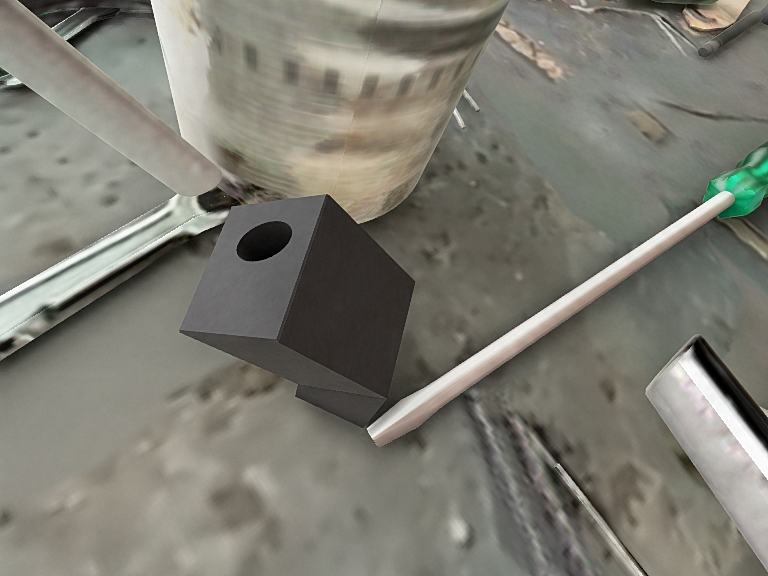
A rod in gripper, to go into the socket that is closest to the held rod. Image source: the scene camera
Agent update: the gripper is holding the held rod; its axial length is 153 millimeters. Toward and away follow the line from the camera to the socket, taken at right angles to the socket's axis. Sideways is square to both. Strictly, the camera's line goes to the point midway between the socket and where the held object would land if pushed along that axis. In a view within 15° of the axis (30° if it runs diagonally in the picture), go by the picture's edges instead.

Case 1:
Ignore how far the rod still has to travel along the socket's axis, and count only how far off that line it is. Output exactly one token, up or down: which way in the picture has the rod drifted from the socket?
up
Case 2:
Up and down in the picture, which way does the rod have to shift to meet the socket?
Down
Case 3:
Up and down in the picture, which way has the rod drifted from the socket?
Up
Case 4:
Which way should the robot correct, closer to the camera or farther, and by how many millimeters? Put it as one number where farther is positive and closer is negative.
+2.9 mm
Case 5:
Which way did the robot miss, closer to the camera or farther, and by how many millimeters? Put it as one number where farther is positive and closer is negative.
-2.9 mm
